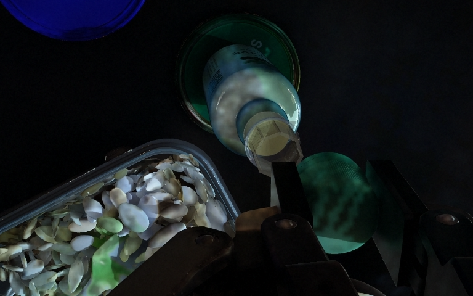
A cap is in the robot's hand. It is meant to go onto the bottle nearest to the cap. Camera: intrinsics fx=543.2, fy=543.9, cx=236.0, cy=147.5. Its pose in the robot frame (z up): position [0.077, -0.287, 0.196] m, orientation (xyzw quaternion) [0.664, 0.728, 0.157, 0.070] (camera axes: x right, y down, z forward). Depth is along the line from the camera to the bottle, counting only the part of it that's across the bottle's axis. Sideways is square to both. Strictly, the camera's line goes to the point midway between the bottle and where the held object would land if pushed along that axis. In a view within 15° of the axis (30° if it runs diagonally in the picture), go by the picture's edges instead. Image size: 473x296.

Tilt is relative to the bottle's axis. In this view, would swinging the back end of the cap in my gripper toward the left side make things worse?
Yes

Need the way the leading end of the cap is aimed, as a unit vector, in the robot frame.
[-0.05, 0.07, -1.00]

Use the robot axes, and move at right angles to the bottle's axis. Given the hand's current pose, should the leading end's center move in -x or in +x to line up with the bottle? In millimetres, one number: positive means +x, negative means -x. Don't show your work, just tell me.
6.5

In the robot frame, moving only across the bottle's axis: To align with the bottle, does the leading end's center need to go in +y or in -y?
-y

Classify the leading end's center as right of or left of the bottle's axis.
Right

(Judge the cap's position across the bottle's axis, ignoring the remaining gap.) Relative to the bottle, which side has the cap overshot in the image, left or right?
Right

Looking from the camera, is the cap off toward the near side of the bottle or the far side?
Near side

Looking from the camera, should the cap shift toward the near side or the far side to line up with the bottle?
Far side

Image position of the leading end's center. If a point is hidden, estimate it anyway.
(325, 187)

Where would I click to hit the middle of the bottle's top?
(278, 155)

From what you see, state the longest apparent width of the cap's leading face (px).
77 px

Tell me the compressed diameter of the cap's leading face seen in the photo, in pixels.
68 px

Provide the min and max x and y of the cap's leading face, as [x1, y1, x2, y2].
[287, 151, 363, 221]

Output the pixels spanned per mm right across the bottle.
2.4

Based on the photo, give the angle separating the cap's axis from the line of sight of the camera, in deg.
27 degrees

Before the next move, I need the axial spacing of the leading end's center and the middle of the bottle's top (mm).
47.4 mm

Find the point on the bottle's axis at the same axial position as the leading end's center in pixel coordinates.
(304, 204)

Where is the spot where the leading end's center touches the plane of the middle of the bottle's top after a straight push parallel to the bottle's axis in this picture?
(295, 142)
